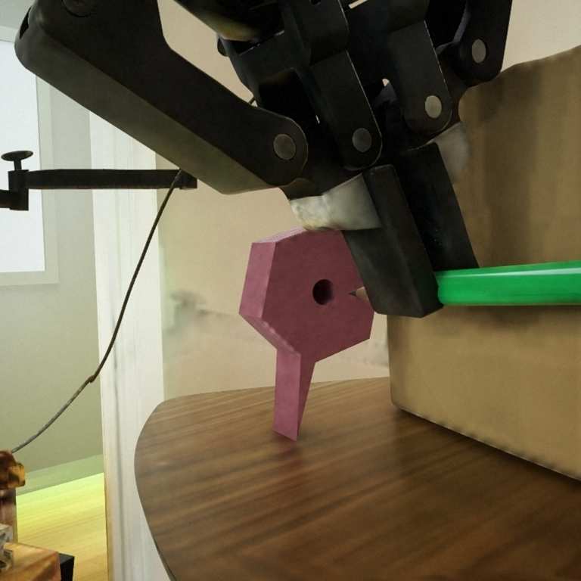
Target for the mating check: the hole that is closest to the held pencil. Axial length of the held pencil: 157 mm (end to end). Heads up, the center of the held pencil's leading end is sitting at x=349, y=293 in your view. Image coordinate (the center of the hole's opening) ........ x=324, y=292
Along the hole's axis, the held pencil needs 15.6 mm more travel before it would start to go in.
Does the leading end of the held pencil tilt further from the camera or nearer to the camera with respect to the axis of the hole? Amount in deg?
further, 2°
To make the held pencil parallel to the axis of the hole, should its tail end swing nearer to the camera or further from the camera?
further
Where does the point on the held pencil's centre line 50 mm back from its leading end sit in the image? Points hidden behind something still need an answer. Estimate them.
x=454, y=289
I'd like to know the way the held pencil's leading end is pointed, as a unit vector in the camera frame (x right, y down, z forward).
[-0.43, 0.03, 0.90]
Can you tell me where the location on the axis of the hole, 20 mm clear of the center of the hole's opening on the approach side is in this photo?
x=358, y=295
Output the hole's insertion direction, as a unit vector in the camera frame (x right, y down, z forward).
[-0.45, -0.05, 0.89]
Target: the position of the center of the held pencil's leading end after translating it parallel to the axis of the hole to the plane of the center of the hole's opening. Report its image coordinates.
x=323, y=291
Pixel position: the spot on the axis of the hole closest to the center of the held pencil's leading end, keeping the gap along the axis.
x=350, y=294
